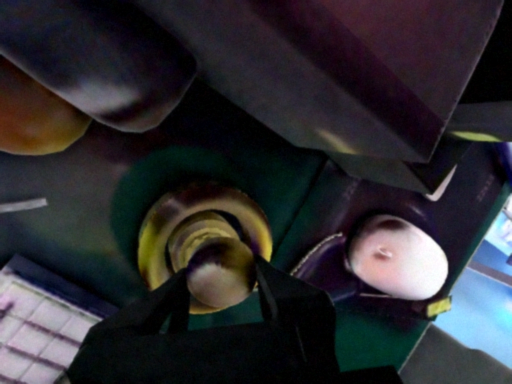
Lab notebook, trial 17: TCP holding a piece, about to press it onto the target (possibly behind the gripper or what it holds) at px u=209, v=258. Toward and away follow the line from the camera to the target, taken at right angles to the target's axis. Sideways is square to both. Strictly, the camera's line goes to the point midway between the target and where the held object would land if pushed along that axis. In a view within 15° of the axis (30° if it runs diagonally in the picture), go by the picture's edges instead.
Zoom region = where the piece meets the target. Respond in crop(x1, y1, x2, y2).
crop(120, 200, 280, 360)
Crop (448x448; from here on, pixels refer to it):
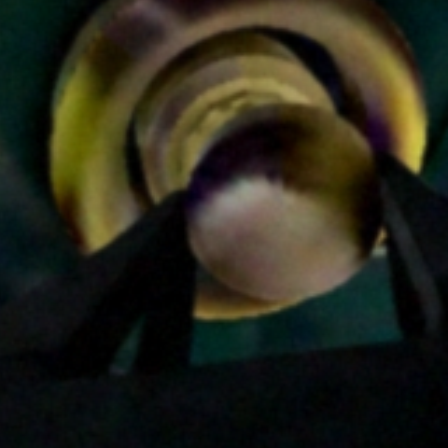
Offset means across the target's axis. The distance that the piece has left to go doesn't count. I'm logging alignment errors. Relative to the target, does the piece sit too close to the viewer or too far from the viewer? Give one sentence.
It sits too close to the viewer.
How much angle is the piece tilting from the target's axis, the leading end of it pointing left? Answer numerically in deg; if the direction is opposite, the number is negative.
-15
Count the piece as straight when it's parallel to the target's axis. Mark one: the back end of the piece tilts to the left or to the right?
left
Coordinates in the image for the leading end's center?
(286, 191)
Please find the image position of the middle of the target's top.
(251, 163)
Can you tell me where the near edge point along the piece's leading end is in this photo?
(244, 110)
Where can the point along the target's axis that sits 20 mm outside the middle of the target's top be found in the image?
(269, 197)
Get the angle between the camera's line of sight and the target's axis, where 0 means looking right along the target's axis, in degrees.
26
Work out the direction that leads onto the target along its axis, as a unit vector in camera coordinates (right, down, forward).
[-0.34, -0.19, 0.92]
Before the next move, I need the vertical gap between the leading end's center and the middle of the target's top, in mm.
32.9
